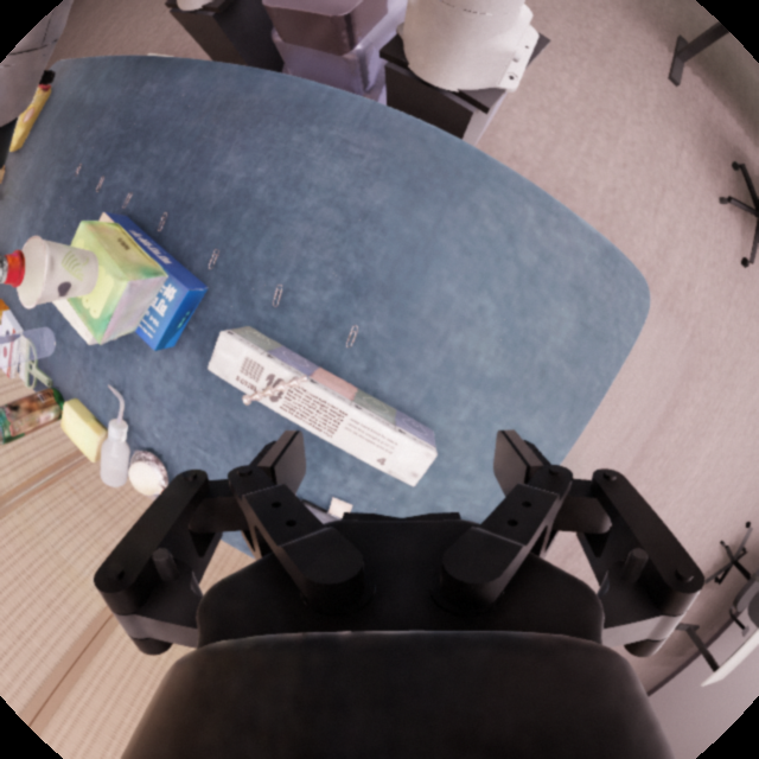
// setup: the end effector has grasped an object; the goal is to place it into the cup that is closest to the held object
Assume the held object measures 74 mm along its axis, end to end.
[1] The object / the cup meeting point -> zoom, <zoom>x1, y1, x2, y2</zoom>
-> <zoom>0, 210, 130, 340</zoom>
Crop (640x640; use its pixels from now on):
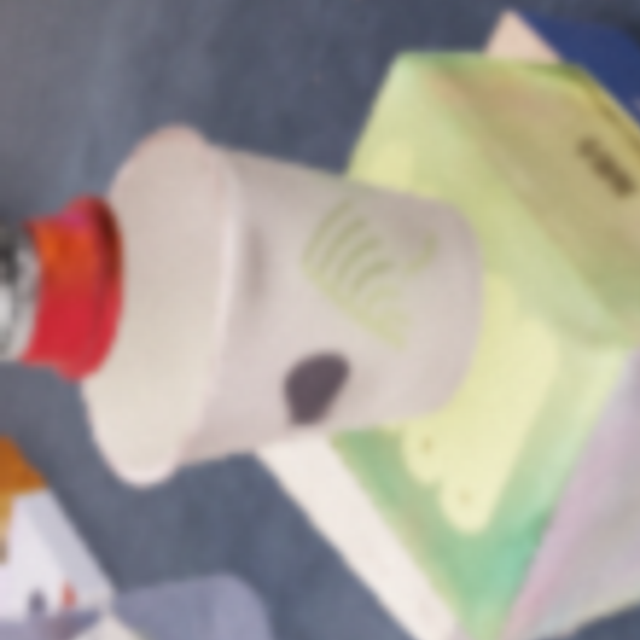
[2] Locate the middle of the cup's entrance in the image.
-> [148, 305]
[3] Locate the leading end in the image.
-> [94, 286]
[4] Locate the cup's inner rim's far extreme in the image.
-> [85, 306]
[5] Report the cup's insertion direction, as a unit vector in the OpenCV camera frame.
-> [0.04, -0.23, 0.97]
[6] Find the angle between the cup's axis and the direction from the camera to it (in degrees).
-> 61°
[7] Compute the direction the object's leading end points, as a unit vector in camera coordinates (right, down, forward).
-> [0.09, -0.26, 0.96]
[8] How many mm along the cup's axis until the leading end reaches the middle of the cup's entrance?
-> 13.5 mm
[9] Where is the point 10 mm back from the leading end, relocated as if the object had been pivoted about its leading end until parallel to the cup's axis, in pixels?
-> [56, 287]
